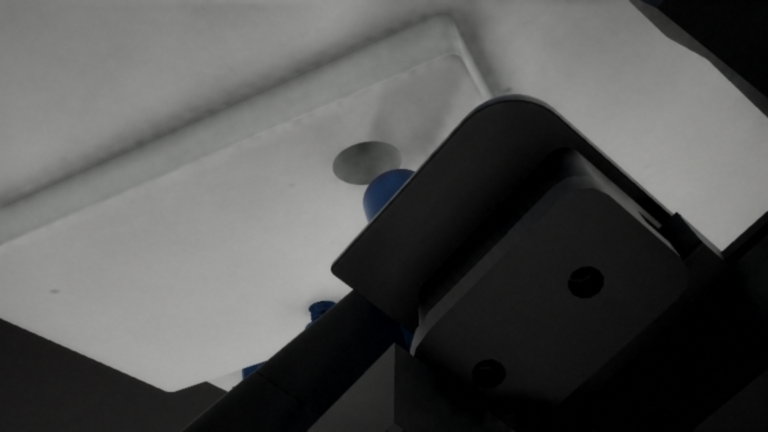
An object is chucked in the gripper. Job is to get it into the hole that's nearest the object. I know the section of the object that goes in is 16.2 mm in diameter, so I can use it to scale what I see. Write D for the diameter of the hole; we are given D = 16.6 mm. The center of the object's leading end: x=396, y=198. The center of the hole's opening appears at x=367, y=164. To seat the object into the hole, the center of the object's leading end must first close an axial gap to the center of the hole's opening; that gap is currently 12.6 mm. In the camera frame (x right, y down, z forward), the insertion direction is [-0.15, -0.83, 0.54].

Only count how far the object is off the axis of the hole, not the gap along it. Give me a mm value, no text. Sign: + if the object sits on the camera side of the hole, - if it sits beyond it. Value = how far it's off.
1.7
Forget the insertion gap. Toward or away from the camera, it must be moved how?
Away from the camera
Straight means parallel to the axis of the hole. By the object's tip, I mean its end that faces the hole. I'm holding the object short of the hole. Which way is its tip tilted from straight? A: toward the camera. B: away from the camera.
B
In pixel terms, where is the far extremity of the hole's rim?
x=371, y=184
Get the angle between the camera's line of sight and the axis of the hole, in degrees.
53.3
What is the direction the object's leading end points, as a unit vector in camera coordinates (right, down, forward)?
[-0.19, -0.51, 0.84]
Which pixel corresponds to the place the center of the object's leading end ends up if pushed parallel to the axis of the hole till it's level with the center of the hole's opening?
x=388, y=155
